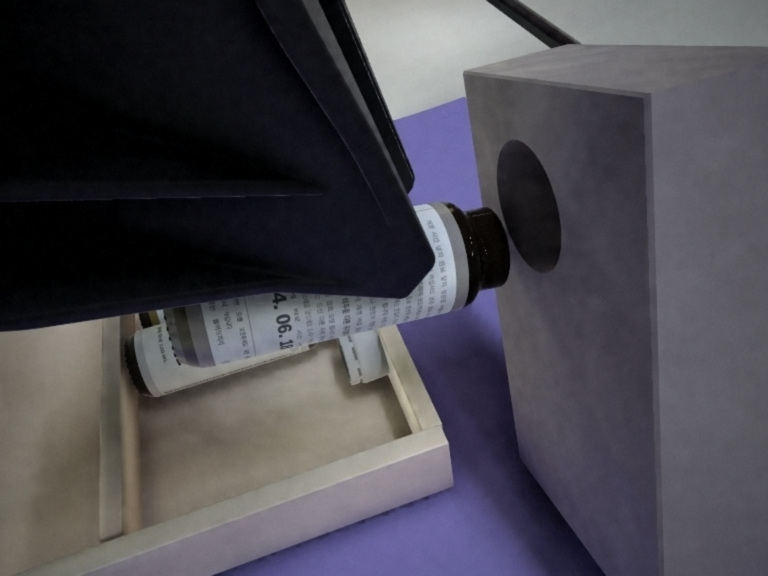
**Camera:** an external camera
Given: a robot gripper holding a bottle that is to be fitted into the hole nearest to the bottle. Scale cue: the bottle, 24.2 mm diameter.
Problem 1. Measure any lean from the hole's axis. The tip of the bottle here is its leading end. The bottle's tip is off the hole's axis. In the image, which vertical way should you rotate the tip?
Up
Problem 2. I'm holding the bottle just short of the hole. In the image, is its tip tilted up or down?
Down
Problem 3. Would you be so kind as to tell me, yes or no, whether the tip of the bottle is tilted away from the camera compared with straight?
Yes
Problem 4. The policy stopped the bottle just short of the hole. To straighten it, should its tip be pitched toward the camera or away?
Its tip should be pitched toward the camera.
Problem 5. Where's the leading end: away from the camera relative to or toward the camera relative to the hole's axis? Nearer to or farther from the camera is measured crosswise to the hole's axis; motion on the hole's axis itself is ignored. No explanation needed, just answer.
Away
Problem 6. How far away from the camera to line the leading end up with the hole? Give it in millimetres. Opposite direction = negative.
-10
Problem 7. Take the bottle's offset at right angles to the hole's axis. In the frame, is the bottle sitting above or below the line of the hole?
Below
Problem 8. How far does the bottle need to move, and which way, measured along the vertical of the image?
6 mm toward the top
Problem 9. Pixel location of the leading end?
(490, 247)
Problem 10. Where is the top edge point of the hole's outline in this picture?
(507, 141)
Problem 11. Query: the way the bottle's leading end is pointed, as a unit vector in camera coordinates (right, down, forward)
[0.95, -0.20, 0.24]
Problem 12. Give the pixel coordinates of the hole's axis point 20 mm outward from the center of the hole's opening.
(437, 233)
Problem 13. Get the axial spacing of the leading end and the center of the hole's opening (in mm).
6
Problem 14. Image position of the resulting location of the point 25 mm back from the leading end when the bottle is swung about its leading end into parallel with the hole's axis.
(385, 278)
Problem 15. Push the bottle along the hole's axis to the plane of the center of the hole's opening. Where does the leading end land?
(517, 239)
